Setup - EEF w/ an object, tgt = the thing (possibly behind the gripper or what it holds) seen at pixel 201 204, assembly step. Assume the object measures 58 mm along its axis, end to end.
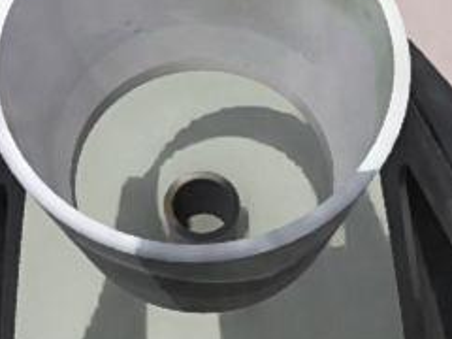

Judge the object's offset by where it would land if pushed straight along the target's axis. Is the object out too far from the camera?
No

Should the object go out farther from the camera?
Yes
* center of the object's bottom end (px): [202, 181]
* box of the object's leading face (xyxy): [66, 63, 339, 313]
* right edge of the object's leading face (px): [338, 169]
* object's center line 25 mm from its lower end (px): [199, 138]
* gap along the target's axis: 0.0290 m
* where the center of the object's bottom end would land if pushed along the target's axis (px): [204, 217]
